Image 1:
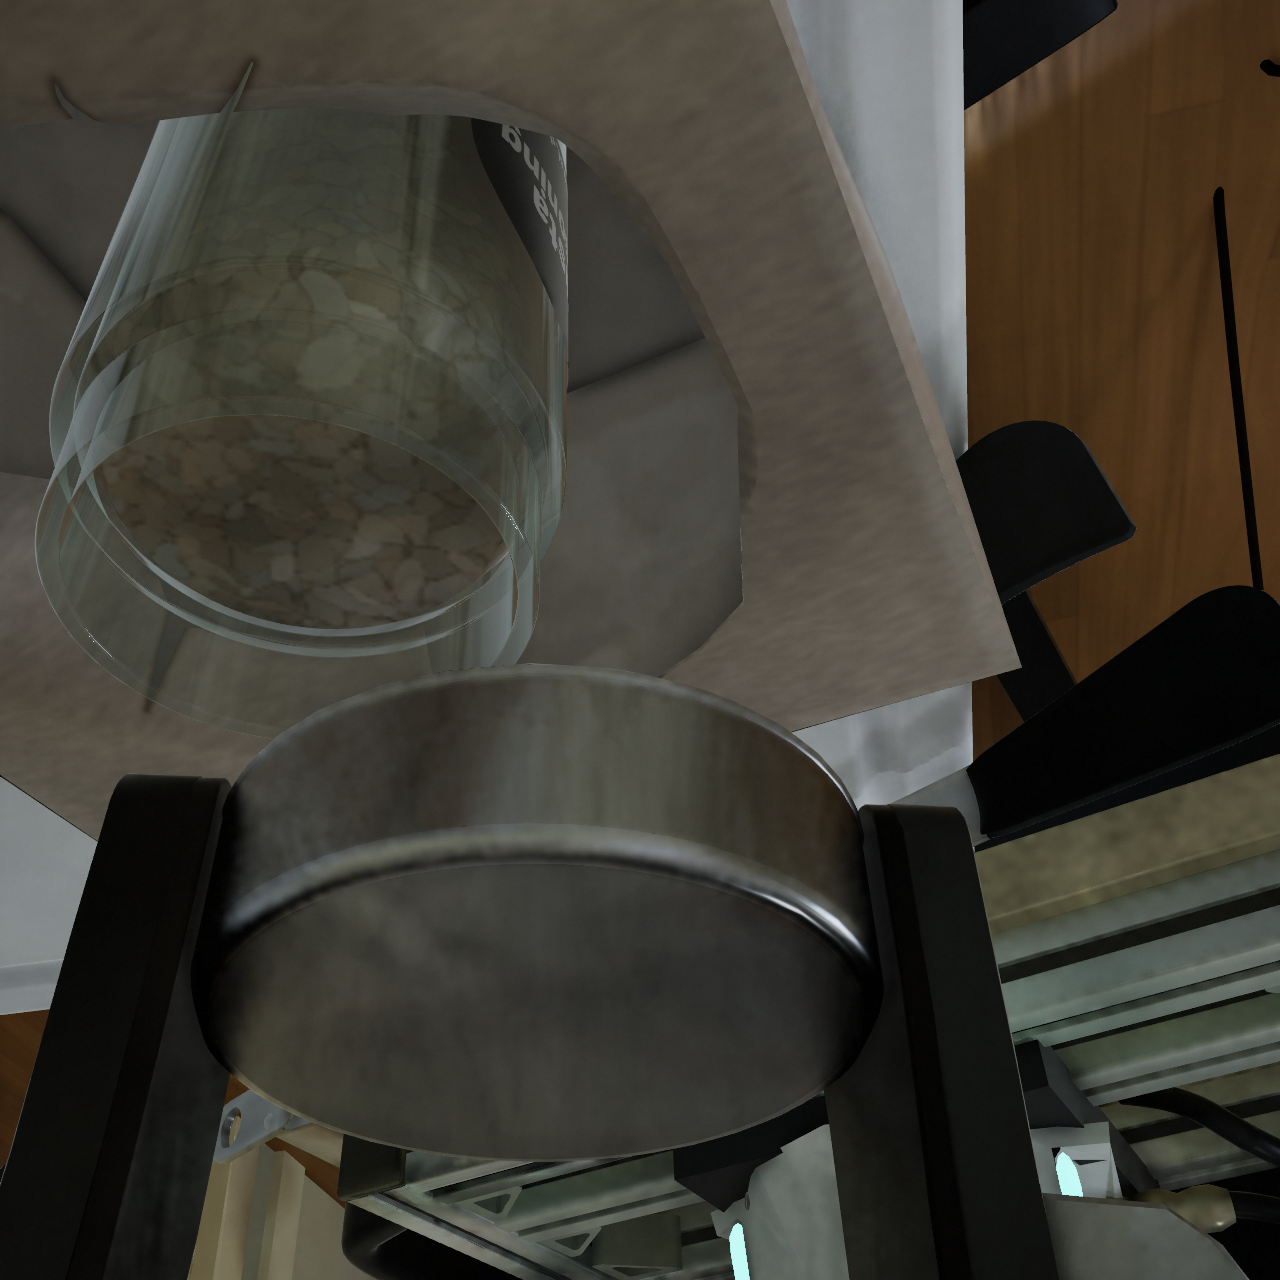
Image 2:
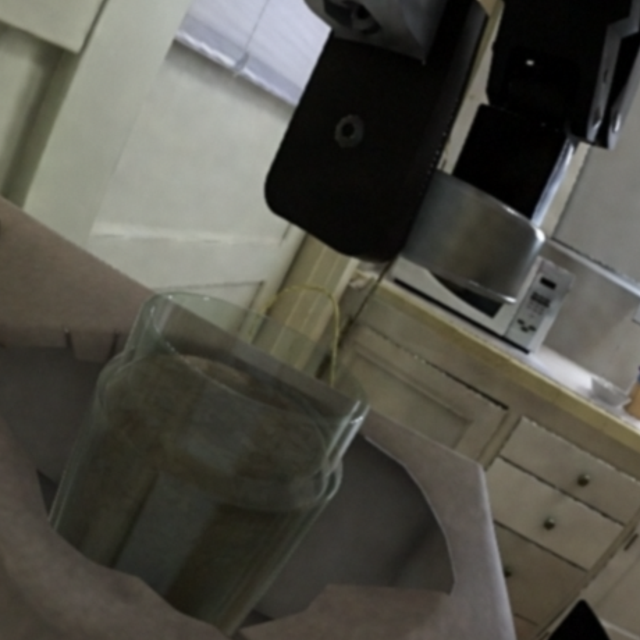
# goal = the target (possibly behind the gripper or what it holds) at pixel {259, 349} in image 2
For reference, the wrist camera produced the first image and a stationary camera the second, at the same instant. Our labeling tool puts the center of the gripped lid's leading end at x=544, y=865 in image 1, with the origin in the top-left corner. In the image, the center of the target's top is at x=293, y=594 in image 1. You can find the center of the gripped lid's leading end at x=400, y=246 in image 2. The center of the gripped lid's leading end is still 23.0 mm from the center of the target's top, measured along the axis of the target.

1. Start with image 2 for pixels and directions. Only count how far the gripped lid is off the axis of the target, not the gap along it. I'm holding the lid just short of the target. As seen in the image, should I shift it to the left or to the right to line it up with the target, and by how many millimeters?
To the left, 13 mm
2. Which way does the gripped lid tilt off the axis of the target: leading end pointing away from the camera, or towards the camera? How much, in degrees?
away, 1°
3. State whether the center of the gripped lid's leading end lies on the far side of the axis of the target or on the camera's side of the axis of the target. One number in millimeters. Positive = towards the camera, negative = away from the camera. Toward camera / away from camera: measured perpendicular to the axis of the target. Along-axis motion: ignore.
-15
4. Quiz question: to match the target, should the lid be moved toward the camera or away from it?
Toward it
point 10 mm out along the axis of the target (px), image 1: x=276, y=691
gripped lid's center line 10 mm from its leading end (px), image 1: x=541, y=995
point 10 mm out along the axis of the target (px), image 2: x=287, y=292
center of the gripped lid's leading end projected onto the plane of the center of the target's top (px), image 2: x=343, y=360
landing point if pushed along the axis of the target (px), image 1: x=547, y=626
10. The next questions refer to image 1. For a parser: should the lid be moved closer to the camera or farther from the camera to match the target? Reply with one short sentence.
It should be moved closer to the camera.
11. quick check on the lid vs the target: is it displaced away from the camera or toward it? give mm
away from the camera, 1 mm
